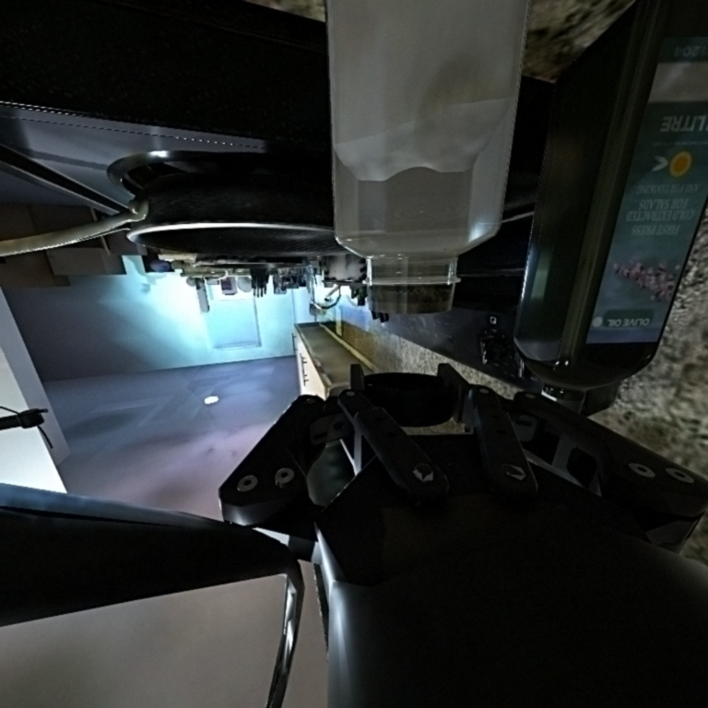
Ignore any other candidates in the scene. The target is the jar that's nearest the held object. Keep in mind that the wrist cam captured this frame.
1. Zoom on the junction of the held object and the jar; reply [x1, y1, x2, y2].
[290, 270, 480, 460]
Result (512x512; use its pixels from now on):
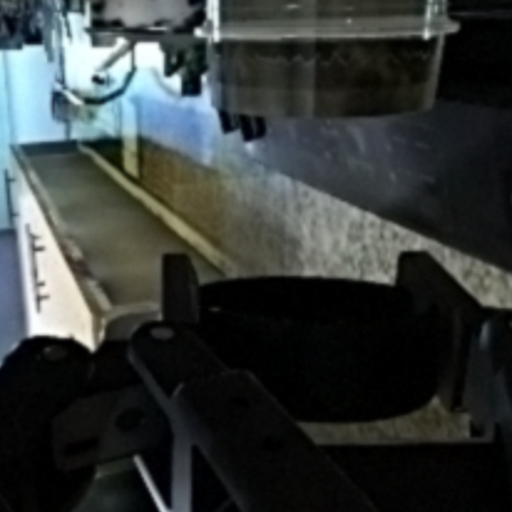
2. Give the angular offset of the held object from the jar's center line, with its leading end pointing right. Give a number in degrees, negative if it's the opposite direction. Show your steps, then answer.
Leading end at (308, 295)
10 mm back along its center line: (307, 339)
If it were straight, that would be at (306, 336)
The difference has a component of 0.8 px right
At about 4.53 px/mm, that's 0.8 / 4.53 = 0.2 mm
Its tail end leans asin(0.2 / 10) = 1° that way, so its leading end points left
Final answer: -1
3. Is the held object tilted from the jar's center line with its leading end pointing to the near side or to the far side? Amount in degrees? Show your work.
Leading end at (308, 295)
10 mm back along its center line: (307, 339)
If it were straight, that would be at (306, 336)
The difference has a component of 4.1 px to the near side
At about 1.98 px/mm, that's 4.1 / 1.98 = 2.1 mm
Its tail end leans asin(2.1 / 10) = 12° that way, so its leading end points to the far side
Final answer: 12° to the far side
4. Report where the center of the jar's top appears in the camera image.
(318, 103)
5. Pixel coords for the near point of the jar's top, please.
(318, 119)
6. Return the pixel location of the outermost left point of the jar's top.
(211, 103)
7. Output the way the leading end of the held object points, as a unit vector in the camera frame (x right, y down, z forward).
[0.00, -1.00, -0.09]
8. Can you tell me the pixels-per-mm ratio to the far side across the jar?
0.5
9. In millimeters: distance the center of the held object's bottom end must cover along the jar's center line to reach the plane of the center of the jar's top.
40.5 mm
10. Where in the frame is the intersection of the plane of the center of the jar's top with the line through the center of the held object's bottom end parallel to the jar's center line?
(315, 112)
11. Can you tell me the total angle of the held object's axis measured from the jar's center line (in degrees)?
12
